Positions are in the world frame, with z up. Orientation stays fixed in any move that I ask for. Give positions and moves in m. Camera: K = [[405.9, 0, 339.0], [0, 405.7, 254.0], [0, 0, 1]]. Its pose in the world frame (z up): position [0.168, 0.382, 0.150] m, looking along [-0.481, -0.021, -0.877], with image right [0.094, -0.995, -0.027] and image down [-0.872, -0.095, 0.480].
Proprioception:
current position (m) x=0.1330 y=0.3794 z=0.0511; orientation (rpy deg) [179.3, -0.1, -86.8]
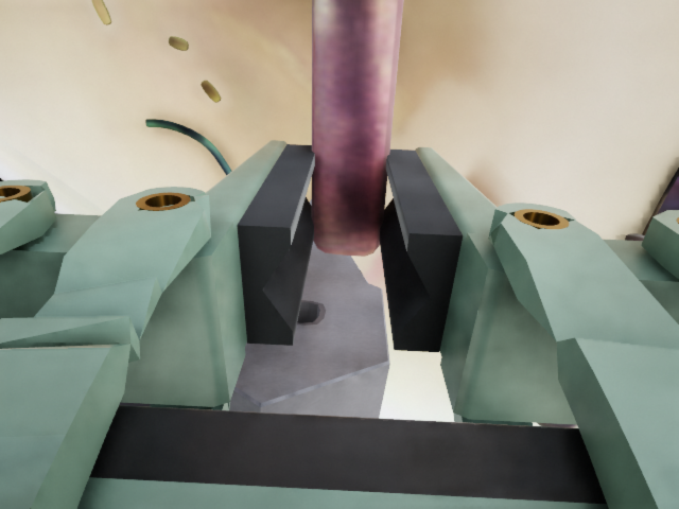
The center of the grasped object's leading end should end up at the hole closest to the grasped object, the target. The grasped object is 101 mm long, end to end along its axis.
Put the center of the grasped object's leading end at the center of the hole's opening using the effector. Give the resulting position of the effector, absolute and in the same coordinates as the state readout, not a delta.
x=0.1170 y=0.3951 z=0.0580

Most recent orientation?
[179.3, -0.1, -86.8]
